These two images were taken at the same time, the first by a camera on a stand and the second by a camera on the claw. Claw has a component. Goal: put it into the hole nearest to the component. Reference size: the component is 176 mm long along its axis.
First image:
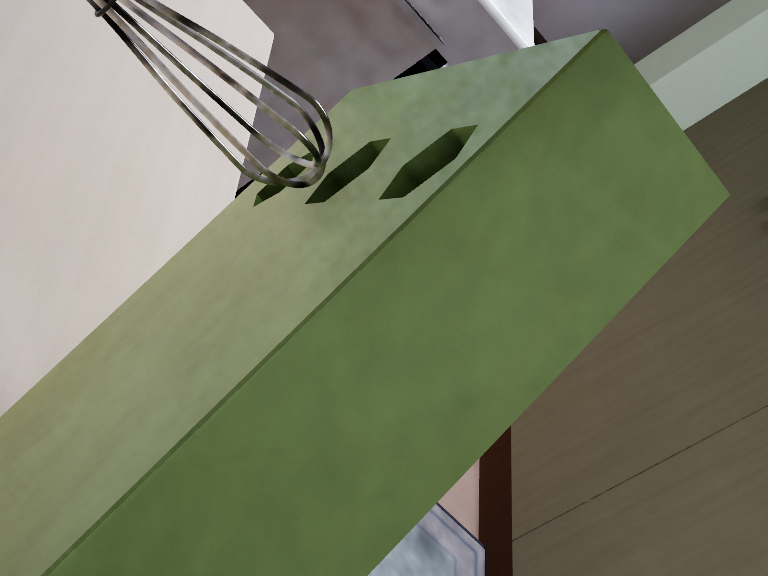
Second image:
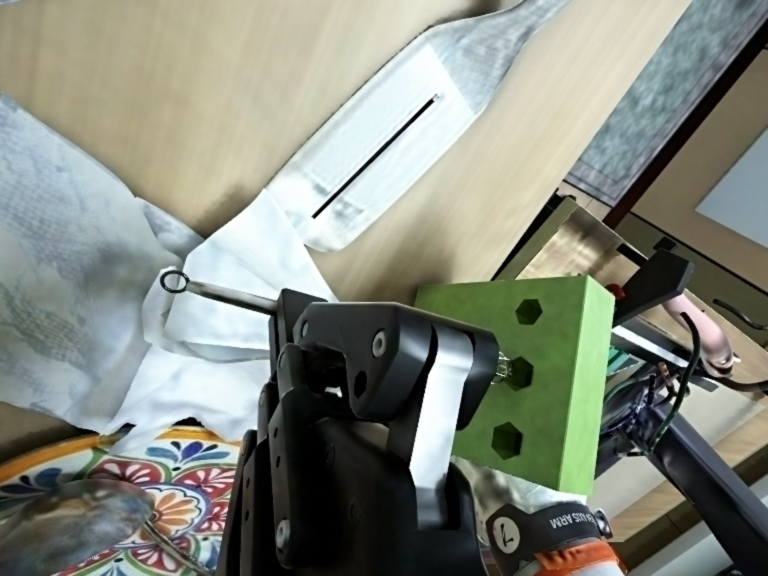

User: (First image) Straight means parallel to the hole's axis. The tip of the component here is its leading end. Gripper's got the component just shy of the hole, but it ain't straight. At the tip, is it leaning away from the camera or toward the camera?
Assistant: Away
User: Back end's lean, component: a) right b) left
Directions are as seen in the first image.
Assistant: b
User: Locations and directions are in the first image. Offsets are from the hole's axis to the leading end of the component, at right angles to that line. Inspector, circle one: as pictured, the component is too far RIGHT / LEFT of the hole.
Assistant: Left
